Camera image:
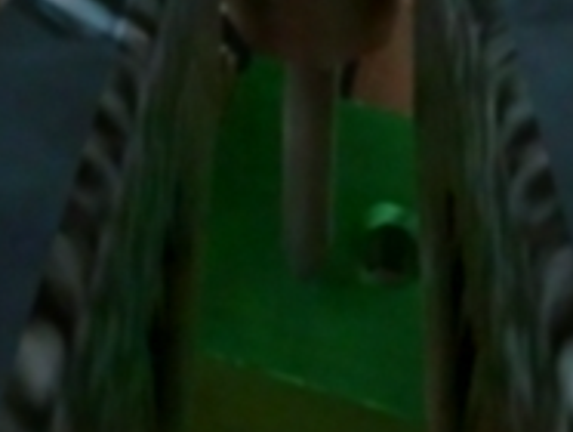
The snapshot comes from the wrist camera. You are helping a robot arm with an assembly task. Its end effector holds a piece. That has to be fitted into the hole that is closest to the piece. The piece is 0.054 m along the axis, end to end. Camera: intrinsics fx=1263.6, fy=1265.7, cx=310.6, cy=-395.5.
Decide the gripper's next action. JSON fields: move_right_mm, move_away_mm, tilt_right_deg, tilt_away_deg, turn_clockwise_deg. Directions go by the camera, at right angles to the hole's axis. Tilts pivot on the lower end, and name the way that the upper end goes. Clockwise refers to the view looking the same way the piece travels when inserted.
{"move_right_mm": 7.8, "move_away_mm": 4.2, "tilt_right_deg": 0, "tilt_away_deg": -12, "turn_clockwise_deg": 0}
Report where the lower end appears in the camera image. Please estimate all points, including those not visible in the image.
[305, 276]
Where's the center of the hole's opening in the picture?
[389, 246]
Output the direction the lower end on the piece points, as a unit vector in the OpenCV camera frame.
[-0.02, 0.91, 0.41]
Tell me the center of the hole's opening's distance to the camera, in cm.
13.6 cm
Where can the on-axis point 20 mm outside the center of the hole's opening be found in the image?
[399, 128]
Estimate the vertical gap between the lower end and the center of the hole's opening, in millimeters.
2 mm
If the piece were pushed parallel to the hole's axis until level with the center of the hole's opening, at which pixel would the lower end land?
[305, 284]
